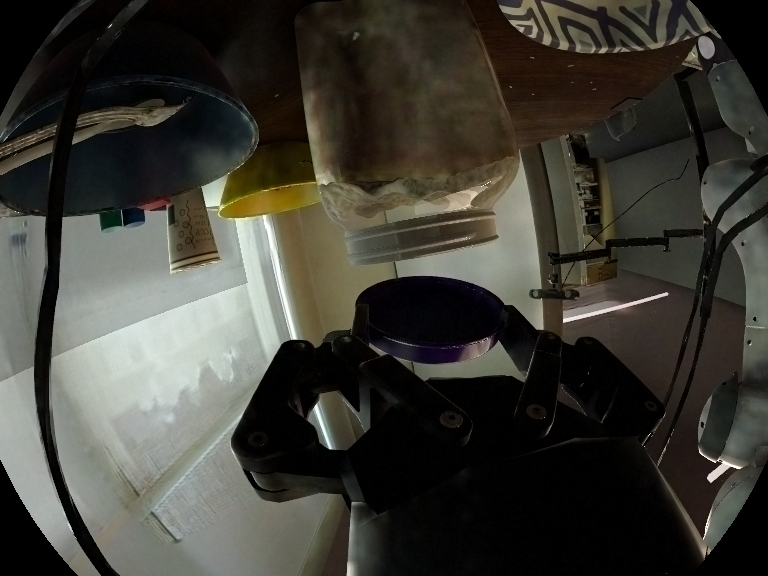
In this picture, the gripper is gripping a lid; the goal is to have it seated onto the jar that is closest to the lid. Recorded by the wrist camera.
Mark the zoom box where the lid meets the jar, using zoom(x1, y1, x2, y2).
zoom(280, 150, 530, 400)
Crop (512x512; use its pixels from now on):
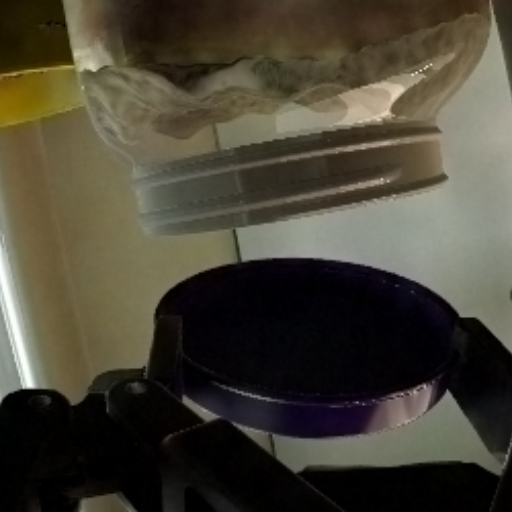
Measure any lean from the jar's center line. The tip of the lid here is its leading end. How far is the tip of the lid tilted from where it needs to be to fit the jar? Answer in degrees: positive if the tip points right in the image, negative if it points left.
+11.4°
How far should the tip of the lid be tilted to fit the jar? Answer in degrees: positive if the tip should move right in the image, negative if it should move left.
-11.4°
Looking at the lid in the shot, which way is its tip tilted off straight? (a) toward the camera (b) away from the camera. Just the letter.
a
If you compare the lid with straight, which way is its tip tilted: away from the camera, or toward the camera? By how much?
Toward the camera, 11.0 degrees
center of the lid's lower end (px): (311, 311)
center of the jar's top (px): (294, 207)
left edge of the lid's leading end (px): (156, 306)
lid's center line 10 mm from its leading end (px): (309, 340)
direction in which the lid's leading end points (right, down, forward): [0.00, -0.92, -0.38]
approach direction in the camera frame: [-0.18, -0.97, -0.18]
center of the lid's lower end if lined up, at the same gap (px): (311, 314)
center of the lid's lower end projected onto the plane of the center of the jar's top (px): (294, 206)
